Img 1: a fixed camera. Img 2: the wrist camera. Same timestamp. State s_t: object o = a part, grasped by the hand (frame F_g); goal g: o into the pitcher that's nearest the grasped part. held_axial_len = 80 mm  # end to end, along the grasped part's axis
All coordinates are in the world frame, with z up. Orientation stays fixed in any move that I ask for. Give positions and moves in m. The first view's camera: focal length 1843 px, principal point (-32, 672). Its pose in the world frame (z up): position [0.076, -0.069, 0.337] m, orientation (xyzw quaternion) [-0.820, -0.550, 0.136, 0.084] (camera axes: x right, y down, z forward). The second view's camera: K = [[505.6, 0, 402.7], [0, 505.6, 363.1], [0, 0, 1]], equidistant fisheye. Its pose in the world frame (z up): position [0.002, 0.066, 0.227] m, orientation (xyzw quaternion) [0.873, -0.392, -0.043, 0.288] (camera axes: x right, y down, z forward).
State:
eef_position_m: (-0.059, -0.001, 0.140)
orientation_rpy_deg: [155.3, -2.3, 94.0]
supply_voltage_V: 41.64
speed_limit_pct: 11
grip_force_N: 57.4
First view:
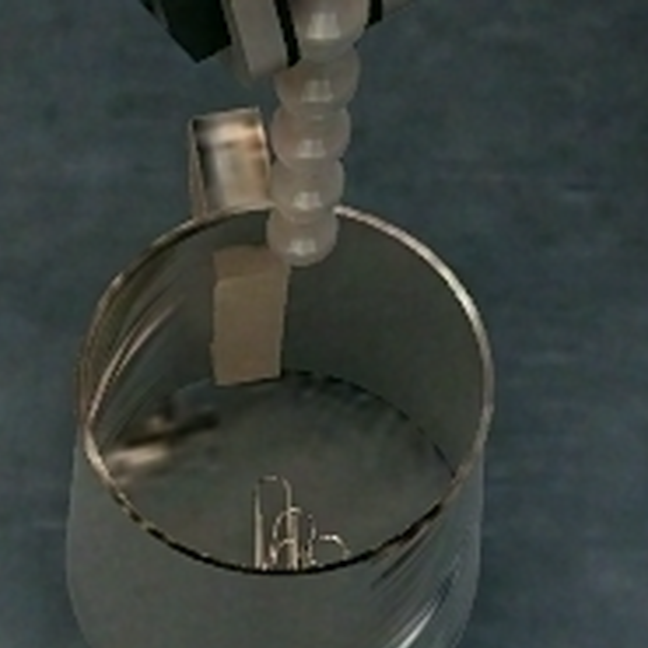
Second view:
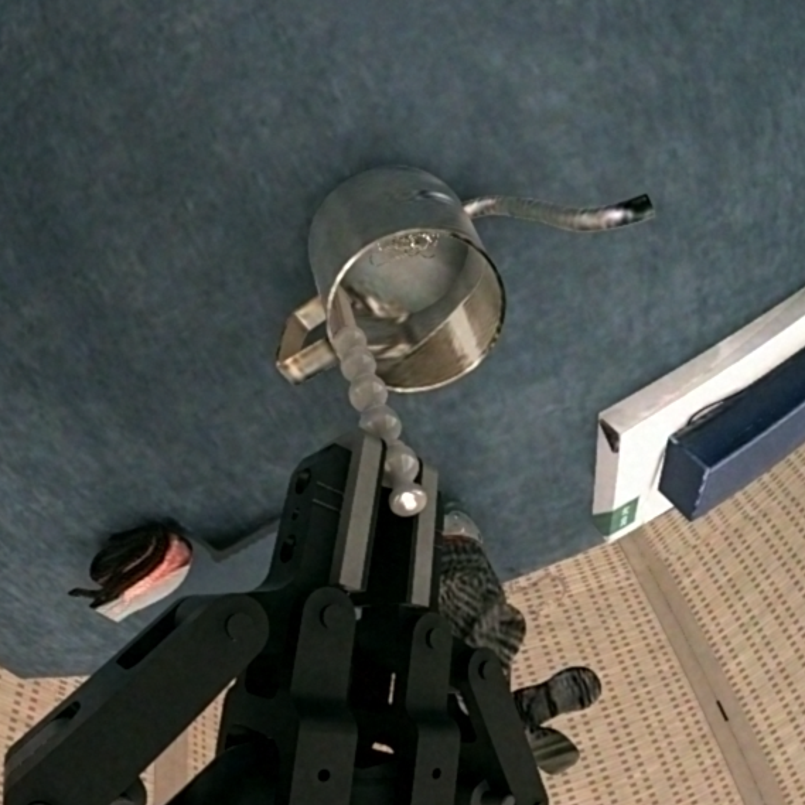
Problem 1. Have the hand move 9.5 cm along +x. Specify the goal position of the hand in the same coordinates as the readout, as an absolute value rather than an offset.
(0.036, -0.001, 0.140)
